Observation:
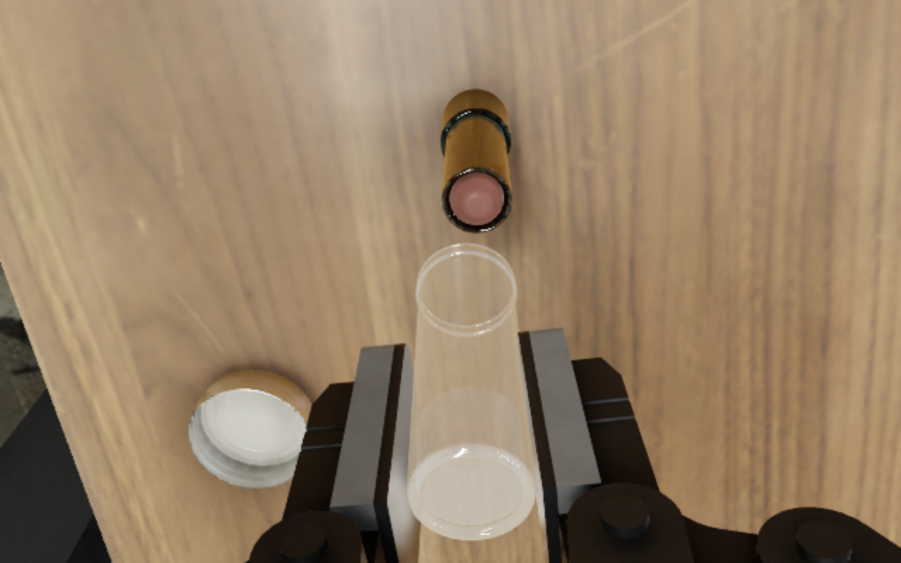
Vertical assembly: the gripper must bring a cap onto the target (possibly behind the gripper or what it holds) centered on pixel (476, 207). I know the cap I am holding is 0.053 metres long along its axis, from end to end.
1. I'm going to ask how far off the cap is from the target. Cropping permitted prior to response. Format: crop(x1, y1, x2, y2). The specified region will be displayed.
crop(290, 150, 580, 440)
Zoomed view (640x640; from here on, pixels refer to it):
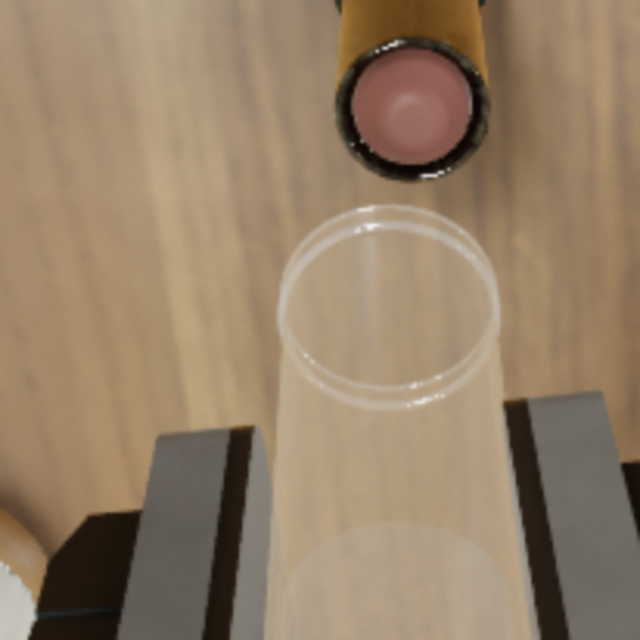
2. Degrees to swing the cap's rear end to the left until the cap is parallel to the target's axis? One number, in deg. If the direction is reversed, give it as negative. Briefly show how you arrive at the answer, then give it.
Leading end at [388, 298]
30 mm back along its center line: [394, 526]
If it were straight, that would be at [387, 498]
The difference has a component of 7.5 px to the right
At about 14.45 px/mm, that's 7.5 / 14.45 = 0.5 mm
Its rear end leans asin(0.5 / 30) = 1° that way, so its leading end points to the left
Final answer: 1
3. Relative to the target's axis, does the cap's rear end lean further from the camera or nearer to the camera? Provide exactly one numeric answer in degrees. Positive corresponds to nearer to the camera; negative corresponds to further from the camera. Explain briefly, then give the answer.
If it were straight, the cap would be seen about 27° from end-on
It's seen about 32° from end-on
Its rear end leans 32 - 27 = 5° further from the camera, so its leading end points nearer to the camera
Final answer: -5
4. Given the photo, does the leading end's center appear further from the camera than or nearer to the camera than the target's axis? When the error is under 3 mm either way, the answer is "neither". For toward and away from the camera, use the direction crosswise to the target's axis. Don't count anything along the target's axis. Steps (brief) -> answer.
Leading end at [388, 298], target at [412, 124]
Gap along the axis ≈ 27.5 mm
Pushed straight on, it lands at [389, 166]
Its miss has a component of 42.1 px further from the camera
Scale that way ≈ 9.72 px/mm
Offset = 42.1 / 9.72 = 4.3 mm
Final answer: Further
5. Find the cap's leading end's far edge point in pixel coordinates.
[389, 388]
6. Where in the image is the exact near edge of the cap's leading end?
[388, 203]
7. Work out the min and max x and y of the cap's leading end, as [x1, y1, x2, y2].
[279, 203, 497, 388]
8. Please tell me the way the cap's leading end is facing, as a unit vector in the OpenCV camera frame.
[0.00, -0.52, 0.85]
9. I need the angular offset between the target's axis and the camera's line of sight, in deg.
22°
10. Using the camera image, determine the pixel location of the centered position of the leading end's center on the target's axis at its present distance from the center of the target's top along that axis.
[415, 251]
